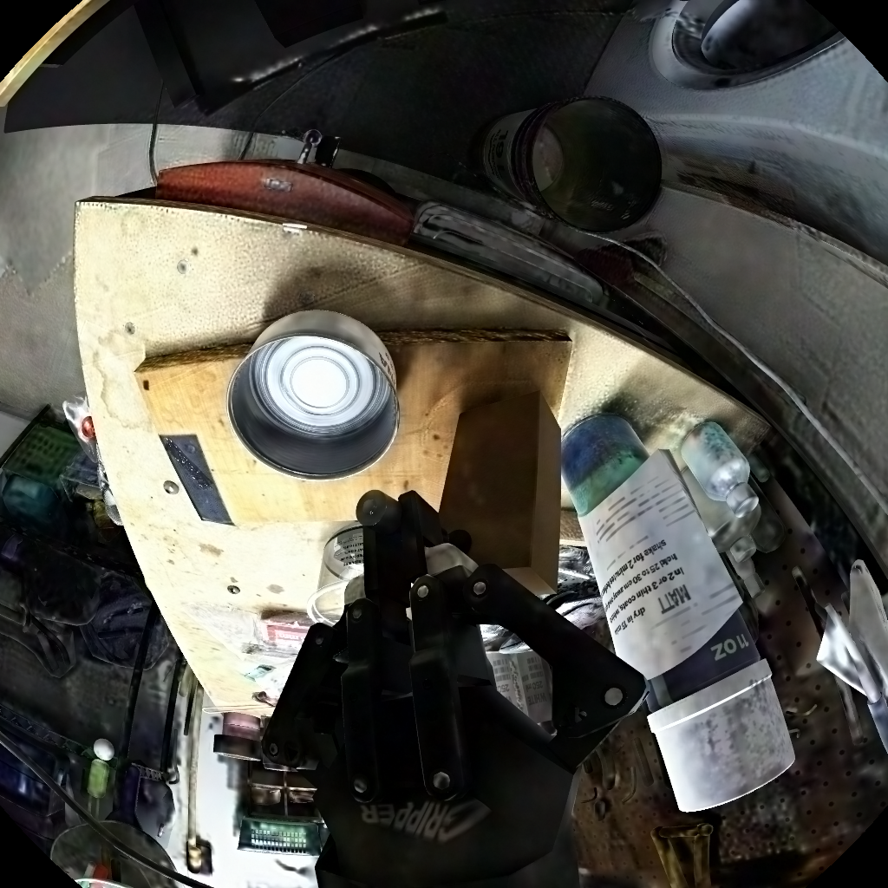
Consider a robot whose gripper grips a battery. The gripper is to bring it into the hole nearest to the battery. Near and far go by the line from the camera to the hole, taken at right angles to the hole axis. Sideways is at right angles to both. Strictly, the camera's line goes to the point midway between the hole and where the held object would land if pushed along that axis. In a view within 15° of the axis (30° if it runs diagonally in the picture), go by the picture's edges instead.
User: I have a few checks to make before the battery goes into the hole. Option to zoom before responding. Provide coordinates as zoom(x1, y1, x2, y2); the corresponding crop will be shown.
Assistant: zoom(380, 470, 510, 600)
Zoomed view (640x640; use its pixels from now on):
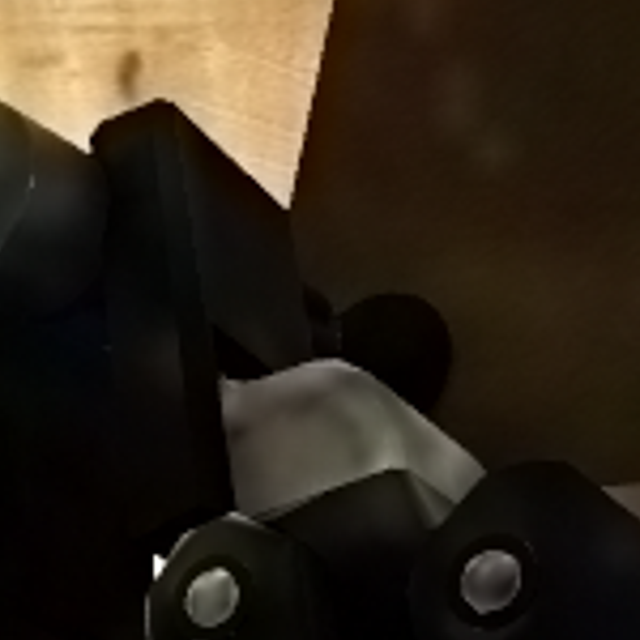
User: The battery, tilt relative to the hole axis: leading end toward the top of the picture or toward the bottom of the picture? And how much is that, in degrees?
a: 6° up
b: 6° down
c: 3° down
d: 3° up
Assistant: a
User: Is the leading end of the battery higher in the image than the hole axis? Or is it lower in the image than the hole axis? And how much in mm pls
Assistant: 4.1 mm lower
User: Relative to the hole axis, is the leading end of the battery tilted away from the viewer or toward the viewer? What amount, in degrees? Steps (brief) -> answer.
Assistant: If it were straight, the battery would be seen about 44° from end-on
It's seen about 32° from end-on
Its back end leans 44 - 32 = 12° toward the viewer, so its leading end points away from the viewer
So: 12° away
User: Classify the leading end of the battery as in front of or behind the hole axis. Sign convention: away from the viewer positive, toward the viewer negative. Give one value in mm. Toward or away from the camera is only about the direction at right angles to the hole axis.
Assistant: +6.0
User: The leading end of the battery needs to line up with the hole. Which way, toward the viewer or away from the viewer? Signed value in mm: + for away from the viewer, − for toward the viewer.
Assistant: -6.0
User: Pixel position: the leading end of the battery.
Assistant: x=276, y=351
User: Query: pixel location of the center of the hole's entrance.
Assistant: x=372, y=371
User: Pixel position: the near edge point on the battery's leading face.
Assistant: x=328, y=392
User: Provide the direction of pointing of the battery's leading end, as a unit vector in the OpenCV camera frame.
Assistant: [0.46, 0.44, 0.77]
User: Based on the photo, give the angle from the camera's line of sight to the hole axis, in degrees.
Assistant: 41
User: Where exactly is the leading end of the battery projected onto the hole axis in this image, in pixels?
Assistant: x=342, y=347
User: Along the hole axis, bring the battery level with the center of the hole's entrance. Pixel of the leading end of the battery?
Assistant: x=307, y=376
